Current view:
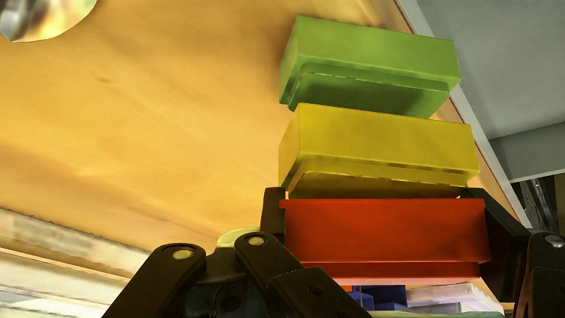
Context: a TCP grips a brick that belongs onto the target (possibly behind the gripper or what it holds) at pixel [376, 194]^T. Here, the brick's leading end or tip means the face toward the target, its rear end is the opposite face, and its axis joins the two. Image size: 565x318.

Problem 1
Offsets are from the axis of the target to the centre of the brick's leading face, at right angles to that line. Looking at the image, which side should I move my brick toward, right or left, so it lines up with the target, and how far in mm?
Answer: Right, 1.7 mm
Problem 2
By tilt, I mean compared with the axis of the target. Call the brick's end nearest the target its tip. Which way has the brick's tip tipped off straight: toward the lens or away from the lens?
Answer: Toward the lens, by 7°.
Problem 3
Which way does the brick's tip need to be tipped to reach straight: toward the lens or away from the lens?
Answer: Away from the lens, by 7°.
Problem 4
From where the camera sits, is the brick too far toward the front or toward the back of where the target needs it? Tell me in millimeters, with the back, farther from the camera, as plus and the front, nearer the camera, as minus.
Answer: -1.8 mm
